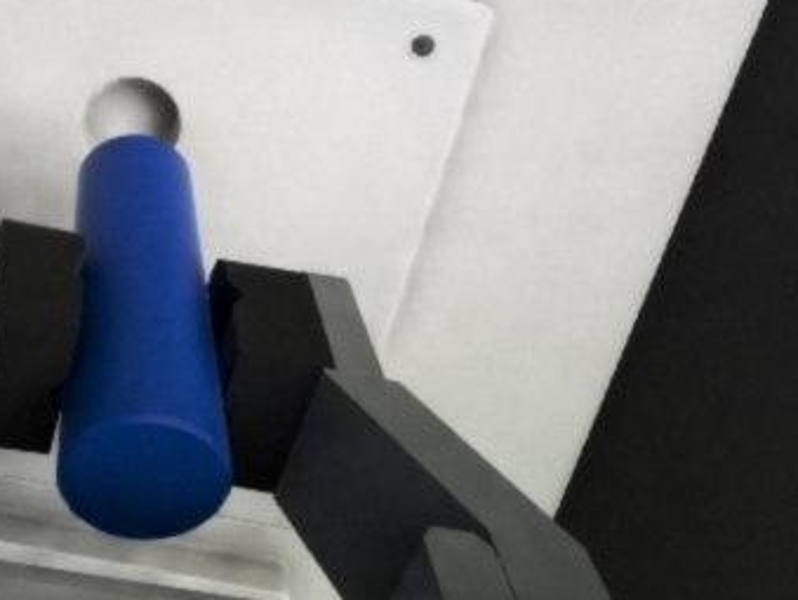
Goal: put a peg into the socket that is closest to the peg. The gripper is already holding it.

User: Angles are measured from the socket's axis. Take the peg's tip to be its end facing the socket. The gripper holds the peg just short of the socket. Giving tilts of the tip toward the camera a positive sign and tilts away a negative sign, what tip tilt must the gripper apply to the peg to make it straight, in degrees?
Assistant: -9°
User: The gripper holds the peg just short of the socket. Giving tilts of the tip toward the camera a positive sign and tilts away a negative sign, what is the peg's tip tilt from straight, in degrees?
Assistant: +9°
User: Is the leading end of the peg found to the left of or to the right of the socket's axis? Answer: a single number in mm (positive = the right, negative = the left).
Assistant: 0.2
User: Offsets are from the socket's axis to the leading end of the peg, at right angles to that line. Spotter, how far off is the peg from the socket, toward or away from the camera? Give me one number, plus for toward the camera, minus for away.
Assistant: +2.8 mm
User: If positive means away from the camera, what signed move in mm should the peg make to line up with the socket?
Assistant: +2.8 mm
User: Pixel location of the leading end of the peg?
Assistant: (134, 182)
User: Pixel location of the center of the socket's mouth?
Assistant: (130, 125)
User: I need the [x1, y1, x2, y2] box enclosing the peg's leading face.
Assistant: [77, 132, 191, 229]
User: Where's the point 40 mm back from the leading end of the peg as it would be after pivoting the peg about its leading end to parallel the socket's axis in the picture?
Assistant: (142, 355)
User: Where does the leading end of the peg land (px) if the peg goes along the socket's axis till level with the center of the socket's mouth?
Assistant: (130, 110)
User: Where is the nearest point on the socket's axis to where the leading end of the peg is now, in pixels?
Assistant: (133, 200)
